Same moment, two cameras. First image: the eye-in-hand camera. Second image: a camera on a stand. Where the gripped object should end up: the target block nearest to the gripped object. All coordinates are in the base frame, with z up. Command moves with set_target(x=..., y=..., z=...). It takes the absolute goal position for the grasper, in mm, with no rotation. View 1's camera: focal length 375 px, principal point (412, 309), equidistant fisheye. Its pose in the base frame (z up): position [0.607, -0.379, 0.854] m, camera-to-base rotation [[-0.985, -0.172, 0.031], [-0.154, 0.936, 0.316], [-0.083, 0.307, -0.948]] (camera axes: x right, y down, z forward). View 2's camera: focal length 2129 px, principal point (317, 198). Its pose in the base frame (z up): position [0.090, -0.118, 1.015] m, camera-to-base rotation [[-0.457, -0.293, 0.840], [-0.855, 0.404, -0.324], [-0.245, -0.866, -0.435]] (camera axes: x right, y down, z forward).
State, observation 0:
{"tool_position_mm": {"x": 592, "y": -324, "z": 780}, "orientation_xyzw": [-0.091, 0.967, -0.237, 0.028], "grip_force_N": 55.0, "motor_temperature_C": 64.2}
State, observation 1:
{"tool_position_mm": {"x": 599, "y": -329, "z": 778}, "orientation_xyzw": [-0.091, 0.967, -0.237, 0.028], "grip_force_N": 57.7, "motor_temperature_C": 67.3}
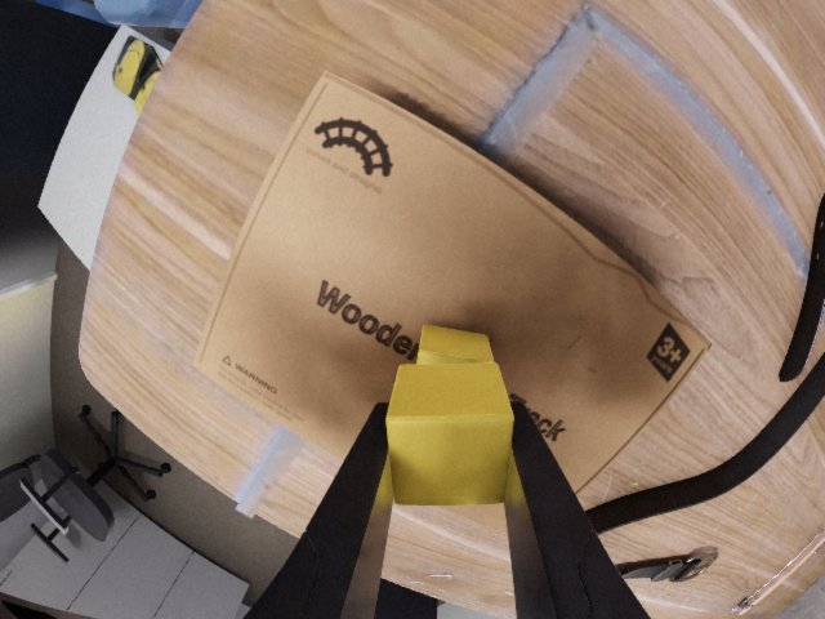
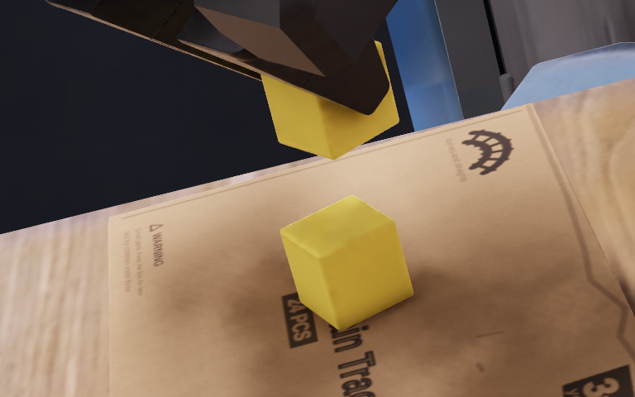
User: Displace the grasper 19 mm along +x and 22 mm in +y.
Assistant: set_target(x=618, y=-307, z=778)

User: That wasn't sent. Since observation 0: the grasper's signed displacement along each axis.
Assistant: {"x": 7, "y": -5, "z": -2}

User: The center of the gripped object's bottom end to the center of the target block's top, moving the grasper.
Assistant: set_target(x=597, y=-320, z=754)
